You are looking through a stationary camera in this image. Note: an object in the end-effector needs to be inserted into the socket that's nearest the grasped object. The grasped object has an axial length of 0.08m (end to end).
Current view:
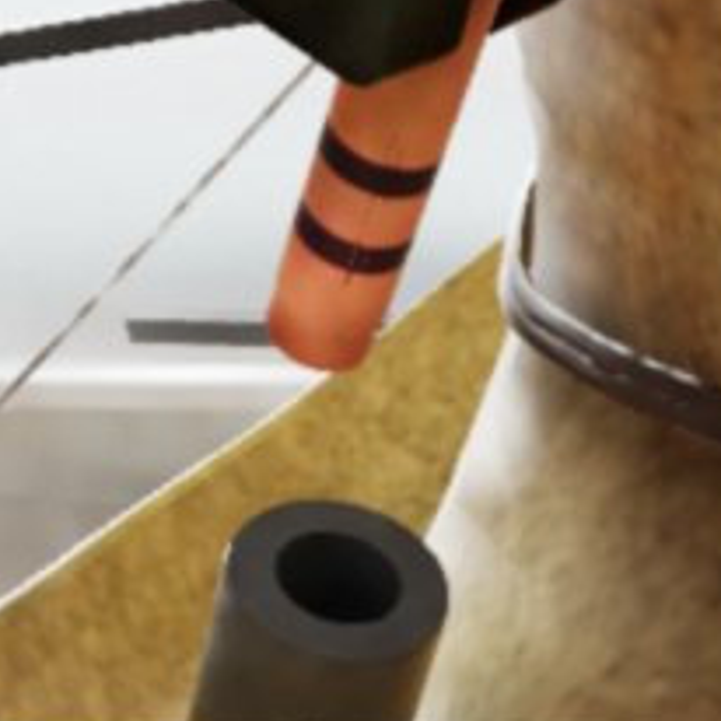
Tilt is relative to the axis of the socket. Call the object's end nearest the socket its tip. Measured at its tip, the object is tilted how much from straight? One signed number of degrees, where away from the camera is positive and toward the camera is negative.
+3°
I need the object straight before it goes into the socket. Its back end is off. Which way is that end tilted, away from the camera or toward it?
Toward the camera.
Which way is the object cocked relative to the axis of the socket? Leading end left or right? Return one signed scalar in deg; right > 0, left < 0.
-4
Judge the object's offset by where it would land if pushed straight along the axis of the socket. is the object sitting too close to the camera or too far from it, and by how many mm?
too far from the camera, 3.4 mm
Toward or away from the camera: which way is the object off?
Away from the camera
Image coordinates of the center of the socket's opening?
[338, 577]
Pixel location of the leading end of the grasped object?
[316, 337]
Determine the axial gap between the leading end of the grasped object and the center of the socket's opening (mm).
17.8
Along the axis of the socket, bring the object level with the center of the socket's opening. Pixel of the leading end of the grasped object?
[270, 526]
